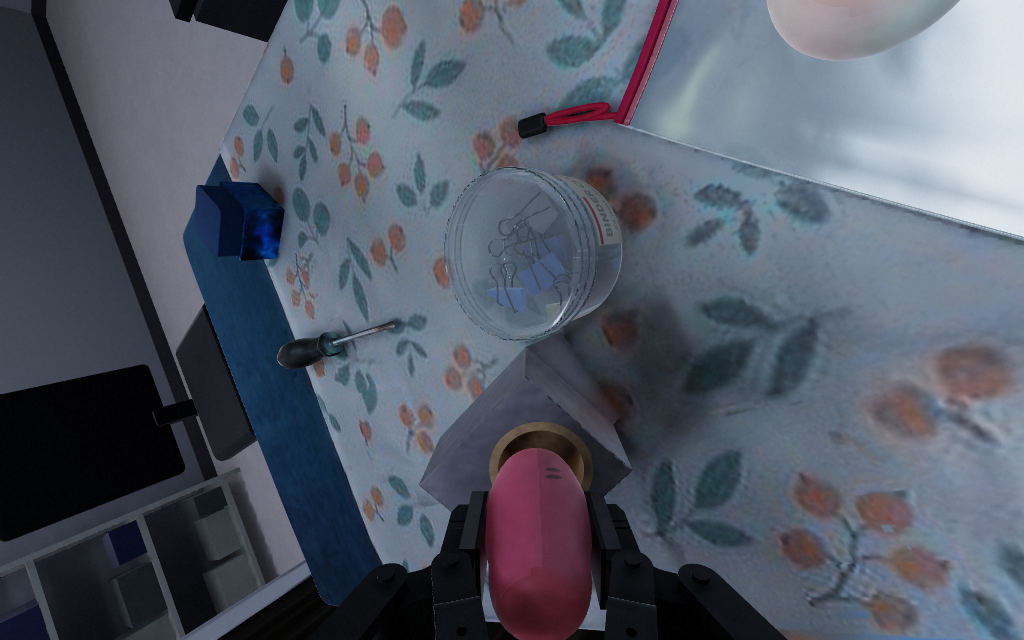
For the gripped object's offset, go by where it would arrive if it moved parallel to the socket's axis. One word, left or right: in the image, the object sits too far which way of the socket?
left
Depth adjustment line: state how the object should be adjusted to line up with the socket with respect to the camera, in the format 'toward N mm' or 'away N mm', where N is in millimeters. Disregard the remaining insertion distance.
away 4.2 mm
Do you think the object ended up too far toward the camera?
Yes
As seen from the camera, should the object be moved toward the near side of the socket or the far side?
far
